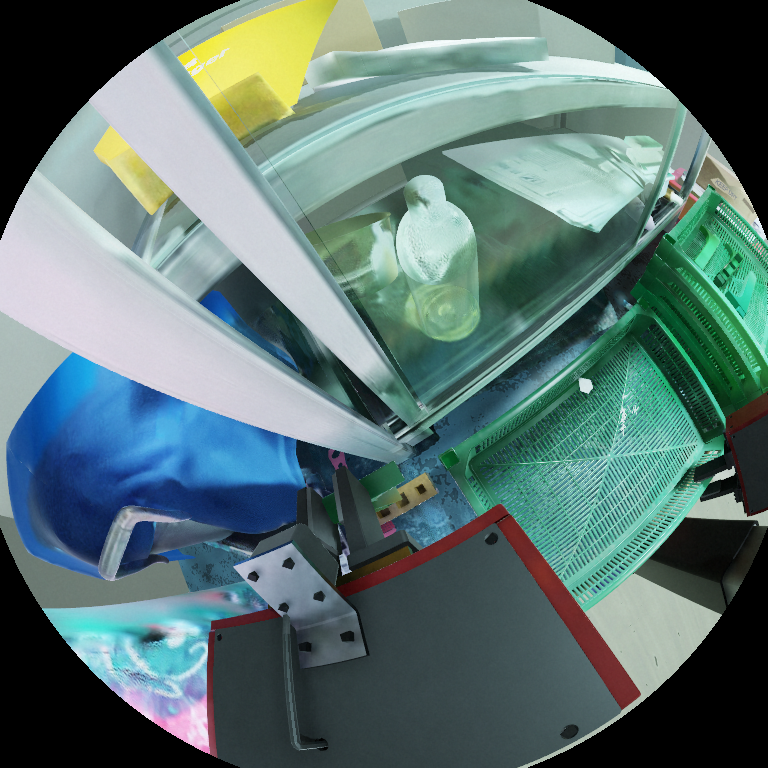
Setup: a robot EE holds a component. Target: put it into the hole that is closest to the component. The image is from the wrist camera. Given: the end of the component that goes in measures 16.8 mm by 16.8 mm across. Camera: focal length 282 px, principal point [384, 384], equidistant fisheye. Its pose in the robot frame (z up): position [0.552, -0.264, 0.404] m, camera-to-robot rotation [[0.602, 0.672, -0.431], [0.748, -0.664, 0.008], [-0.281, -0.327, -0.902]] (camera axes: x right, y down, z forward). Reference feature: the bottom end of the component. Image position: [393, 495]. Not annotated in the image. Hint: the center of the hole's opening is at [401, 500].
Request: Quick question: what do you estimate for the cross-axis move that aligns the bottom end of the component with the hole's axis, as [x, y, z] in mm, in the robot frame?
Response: [9.3, -1.1, 0.0]
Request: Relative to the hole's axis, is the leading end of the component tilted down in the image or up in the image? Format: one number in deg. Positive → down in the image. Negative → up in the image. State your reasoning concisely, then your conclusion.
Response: Leading end at [393, 495]
50 mm back along its center line: [385, 497]
If it were straight, that would be at [381, 497]
The difference has a component of 0.5 px up in the image
At about 0.89 px/mm, that's 0.5 / 0.89 = 0.6 mm
Its tail end leans asin(0.6 / 50) = 1° that way, so its leading end points down in the image
Answer: +1
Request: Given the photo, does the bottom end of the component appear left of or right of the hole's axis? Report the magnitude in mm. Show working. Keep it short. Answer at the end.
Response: Leading end at [393, 495], hole at [401, 500]
Gap along the axis ≈ 23.1 mm
Pushed straight in, it lands at [397, 494]
Its miss has a component of 3.6 px left
Scale that way ≈ 0.73 px/mm
Offset = 3.6 / 0.73 = 4.9 mm
Answer: 4.9 mm left
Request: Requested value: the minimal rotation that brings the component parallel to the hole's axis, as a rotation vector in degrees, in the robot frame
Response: [4, -3, 0]
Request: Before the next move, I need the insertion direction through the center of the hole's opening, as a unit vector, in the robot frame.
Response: [0.00, 0.00, -1.00]
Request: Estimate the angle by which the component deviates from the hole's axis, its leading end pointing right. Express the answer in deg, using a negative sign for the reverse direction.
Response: -5
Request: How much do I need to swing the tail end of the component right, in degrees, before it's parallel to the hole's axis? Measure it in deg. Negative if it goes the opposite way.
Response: -5
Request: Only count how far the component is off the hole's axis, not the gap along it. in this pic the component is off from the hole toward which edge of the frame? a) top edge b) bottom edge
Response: a
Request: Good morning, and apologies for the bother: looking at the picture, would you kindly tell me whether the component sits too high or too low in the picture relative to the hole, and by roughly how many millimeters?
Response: Too high, by 7.9 mm
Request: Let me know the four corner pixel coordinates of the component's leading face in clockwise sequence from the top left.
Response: [384, 493], [395, 486], [402, 498], [390, 504]
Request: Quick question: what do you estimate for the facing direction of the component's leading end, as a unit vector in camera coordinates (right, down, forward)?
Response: [0.20, 0.34, 0.92]
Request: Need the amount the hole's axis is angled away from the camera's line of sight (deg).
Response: 13
